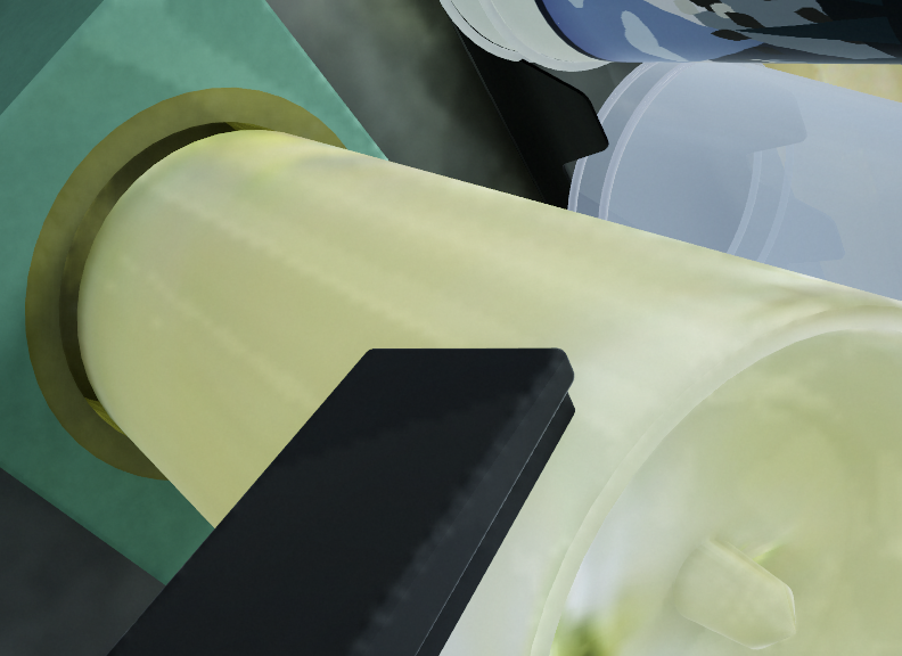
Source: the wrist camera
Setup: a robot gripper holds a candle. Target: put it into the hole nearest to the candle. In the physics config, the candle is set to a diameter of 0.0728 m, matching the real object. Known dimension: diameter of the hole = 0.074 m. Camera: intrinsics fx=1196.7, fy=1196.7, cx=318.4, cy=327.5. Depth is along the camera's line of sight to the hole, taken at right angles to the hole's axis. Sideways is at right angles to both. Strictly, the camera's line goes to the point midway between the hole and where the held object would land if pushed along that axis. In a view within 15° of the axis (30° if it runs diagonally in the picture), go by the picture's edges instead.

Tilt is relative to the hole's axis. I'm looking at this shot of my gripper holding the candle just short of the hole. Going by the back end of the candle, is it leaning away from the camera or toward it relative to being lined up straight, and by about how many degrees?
Toward the camera, 8.0°

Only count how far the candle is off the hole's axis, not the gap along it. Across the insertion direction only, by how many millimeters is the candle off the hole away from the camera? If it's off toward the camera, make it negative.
-1 mm
